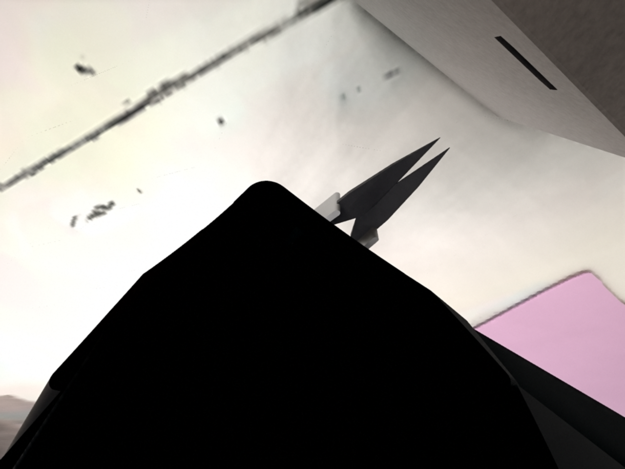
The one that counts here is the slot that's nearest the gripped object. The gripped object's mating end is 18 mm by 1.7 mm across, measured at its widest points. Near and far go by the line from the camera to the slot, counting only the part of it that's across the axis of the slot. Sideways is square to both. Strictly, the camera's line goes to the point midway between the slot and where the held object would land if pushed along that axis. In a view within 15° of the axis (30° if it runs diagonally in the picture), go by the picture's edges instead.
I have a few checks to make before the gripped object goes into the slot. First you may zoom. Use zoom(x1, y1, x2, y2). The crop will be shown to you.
zoom(270, 0, 580, 310)
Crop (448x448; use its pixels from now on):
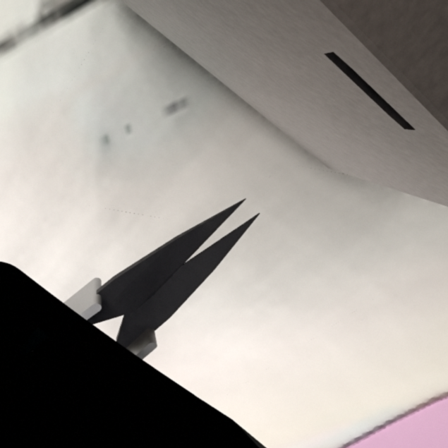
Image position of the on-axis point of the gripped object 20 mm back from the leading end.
(164, 279)
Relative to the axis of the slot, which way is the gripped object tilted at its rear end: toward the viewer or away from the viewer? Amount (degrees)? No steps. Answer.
1 degree away
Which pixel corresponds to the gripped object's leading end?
(253, 205)
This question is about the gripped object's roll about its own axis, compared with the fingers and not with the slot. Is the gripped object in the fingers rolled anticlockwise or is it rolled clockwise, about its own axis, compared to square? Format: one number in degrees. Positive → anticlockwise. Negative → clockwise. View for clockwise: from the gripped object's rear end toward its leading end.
-12
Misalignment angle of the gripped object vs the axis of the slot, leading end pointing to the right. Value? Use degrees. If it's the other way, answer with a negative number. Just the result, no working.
12
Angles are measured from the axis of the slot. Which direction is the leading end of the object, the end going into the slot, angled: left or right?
right
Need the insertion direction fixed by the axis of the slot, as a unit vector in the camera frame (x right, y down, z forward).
[0.48, -0.70, -0.54]
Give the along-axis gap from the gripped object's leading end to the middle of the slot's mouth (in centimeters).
1.93
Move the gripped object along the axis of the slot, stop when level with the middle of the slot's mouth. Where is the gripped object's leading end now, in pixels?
(357, 84)
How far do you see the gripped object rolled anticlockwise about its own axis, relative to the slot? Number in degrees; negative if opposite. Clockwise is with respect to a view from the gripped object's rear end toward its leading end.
-5
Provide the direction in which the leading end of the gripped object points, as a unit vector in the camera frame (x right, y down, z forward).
[0.60, -0.55, -0.58]
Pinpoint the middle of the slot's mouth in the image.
(371, 93)
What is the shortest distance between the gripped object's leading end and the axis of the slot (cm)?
0.23
